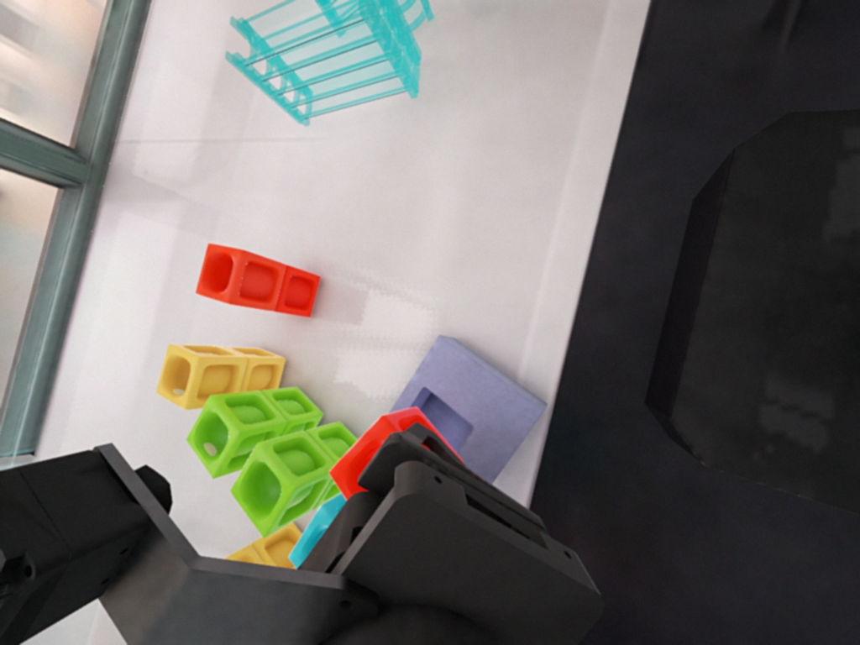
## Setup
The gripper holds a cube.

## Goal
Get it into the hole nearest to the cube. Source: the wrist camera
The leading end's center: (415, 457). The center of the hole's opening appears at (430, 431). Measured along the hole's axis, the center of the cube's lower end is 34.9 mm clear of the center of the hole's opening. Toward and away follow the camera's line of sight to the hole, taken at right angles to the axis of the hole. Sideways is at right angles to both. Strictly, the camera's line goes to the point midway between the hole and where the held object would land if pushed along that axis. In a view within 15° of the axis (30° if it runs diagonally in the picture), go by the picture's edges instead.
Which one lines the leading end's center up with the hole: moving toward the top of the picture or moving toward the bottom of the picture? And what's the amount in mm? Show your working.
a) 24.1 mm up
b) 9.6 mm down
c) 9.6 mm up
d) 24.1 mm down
Leading end at (415, 457), hole at (430, 431)
Gap along the axis ≈ 34.9 mm
Pushed straight in, it lands at (437, 444)
Its miss has a component of 14.2 px toward the bottom of the picture
Scale that way ≈ 1.48 px/mm
Offset = 14.2 / 1.48 = 9.6 mm
So: c

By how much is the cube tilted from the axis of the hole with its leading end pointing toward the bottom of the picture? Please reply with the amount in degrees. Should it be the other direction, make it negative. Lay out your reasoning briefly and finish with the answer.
Leading end at (415, 457)
10 mm back along its center line: (409, 462)
If it were straight, that would be at (408, 462)
The difference has a component of 0.1 px toward the top of the picture
At about 1.83 px/mm, that's 0.1 / 1.83 = 0.1 mm
Its back end leans asin(0.1 / 10) = 1° that way, so its leading end points toward the bottom of the picture
So: +1

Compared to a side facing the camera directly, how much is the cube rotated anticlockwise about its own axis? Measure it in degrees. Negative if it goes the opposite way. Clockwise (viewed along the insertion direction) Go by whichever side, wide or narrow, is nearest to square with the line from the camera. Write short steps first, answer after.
Across its leading end, its midline runs from (393, 429) to (440, 488)
Square to the camera, that would run from (398, 425) to (434, 492)
So it's rolled about 11° anticlockwise
So: +11

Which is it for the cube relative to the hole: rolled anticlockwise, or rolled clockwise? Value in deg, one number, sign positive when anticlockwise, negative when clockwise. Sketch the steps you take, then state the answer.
Across its leading end, its midline runs from (393, 429) to (440, 488)
Matched to the hole, that would run from (390, 433) to (444, 483)
So it's rolled about 10° clockwise
So: -10

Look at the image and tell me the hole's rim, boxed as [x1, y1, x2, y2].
[391, 385, 474, 479]

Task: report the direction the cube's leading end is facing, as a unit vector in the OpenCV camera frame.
[0.35, 0.13, 0.93]

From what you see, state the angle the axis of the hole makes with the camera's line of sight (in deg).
25

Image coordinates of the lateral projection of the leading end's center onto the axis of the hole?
(409, 442)
